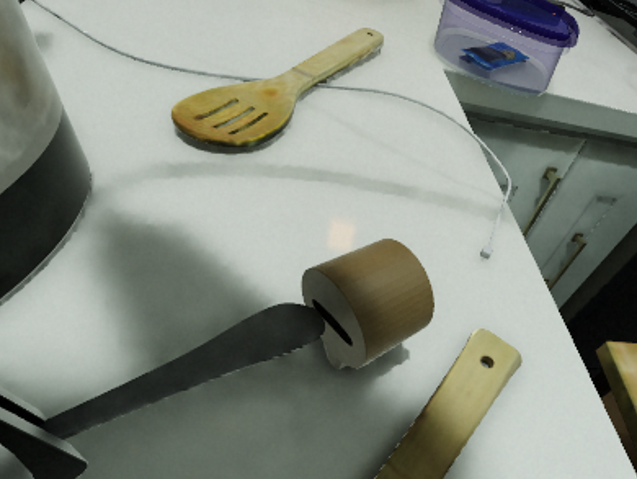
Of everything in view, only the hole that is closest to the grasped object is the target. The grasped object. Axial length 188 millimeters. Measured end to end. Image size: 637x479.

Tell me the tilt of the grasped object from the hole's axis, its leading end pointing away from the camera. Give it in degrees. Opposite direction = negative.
+18.8
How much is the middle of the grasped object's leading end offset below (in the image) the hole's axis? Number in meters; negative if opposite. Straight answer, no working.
-0.0060
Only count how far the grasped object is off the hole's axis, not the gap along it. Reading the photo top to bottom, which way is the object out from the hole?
Toward the top
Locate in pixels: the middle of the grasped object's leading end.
(316, 311)
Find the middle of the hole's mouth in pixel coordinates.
(331, 321)
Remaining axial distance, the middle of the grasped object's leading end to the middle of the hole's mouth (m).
0.0051 m
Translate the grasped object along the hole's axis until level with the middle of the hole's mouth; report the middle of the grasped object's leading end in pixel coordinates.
(327, 306)
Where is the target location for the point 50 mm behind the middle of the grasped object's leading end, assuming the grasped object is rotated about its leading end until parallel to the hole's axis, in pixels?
(180, 376)
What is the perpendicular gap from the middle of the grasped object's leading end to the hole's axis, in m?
0.0068 m
